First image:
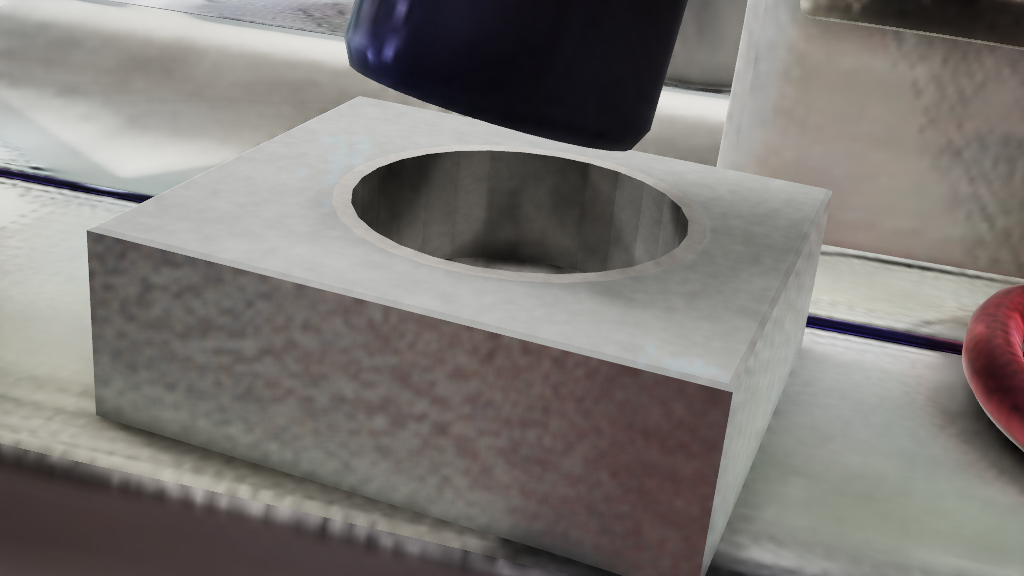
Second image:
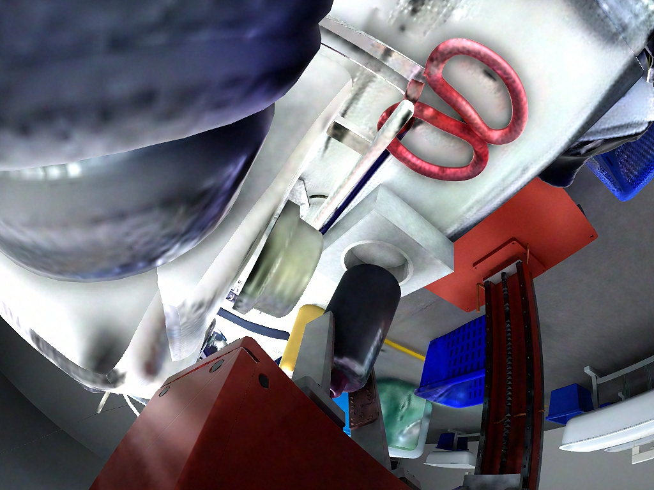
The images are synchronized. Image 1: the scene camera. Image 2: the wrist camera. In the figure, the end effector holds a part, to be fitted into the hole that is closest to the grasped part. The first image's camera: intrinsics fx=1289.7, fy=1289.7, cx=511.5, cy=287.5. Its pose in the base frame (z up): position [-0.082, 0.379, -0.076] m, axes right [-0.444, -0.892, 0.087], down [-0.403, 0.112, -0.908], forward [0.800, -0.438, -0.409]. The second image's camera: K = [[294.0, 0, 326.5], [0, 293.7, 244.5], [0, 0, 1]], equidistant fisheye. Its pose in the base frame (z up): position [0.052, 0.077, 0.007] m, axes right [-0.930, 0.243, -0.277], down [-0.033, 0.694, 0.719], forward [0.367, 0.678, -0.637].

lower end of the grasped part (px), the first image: [491, 103]

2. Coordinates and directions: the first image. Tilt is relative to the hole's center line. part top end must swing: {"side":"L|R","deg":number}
{"side":"L","deg":11.6}

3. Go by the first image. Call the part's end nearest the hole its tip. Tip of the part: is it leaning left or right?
Left.
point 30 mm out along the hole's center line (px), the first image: [536, 37]
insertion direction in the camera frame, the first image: [-0.09, 0.91, 0.41]
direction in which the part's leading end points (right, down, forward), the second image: [0.38, -0.52, 0.77]
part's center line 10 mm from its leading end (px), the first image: [508, 46]
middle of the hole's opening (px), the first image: [520, 205]
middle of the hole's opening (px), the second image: [376, 266]

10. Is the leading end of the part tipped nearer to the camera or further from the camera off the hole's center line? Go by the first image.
nearer

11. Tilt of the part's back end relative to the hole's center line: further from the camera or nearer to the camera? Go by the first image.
further

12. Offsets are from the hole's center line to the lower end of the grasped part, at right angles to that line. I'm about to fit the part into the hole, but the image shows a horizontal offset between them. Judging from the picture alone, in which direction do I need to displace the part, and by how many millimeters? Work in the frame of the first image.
Right, 6.5 mm.
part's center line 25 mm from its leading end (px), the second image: [363, 306]
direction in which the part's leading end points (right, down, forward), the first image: [-0.29, 0.93, 0.24]
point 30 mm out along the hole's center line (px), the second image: [370, 294]
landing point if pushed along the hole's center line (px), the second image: [375, 270]
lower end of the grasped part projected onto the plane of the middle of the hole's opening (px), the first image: [483, 204]
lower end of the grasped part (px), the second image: [371, 287]
